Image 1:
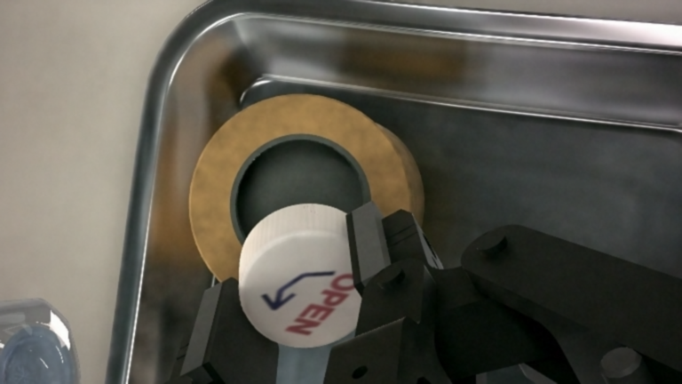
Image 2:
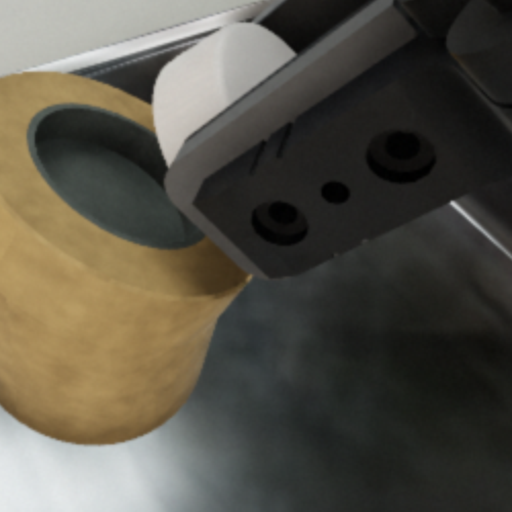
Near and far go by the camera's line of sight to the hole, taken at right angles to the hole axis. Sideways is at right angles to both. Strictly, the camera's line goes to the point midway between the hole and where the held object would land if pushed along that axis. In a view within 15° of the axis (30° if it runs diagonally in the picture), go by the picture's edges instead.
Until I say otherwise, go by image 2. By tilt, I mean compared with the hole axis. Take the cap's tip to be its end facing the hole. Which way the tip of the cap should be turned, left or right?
It should be turned to the right.
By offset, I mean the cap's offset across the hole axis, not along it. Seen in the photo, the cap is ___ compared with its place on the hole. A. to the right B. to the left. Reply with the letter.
A
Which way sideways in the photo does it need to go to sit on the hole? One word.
left
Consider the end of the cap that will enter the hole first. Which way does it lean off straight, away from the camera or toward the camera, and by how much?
Away from the camera, 10°
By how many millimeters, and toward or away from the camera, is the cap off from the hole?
4.8 mm toward the camera.
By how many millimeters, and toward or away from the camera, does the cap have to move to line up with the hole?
4.8 mm away from the camera.
